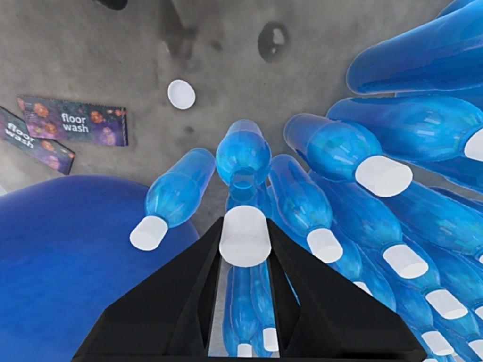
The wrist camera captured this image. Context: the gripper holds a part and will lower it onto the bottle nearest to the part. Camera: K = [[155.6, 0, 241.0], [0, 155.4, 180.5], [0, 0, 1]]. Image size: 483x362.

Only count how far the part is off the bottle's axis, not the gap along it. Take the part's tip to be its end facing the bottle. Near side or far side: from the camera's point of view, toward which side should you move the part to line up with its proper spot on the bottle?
Near side

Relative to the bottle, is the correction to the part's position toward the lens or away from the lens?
Toward the lens

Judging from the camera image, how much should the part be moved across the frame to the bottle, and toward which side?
2 mm toward the left
